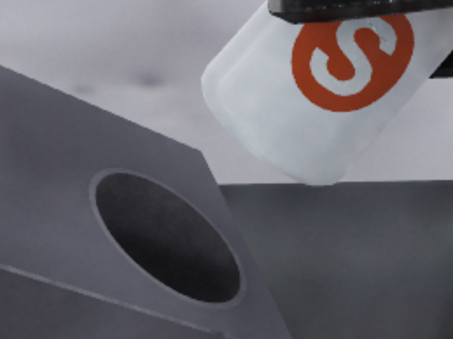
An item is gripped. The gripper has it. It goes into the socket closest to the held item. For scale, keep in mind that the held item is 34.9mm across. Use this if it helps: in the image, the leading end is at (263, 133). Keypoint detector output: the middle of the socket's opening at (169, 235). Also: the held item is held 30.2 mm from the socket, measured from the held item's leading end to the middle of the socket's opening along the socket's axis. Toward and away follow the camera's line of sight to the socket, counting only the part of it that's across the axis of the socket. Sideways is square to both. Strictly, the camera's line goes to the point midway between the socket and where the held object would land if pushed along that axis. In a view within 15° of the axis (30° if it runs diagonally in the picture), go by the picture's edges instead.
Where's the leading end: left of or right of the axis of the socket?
Right
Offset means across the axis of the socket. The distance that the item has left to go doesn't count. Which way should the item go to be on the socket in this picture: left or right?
left
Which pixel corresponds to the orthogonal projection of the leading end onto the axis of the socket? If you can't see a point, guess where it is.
(259, 133)
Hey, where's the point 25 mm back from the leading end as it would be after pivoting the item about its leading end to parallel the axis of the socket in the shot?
(352, 34)
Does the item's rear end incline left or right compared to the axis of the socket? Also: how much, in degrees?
0°
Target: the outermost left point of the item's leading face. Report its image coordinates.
(200, 82)
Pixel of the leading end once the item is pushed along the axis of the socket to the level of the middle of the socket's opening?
(174, 234)
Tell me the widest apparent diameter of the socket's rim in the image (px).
178 px
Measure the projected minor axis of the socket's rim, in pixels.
79 px
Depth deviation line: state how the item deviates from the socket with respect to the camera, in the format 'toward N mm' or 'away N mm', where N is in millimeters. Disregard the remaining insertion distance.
away 1.6 mm
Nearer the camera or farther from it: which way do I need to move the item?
Nearer the camera.
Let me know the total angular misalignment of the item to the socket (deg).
1°
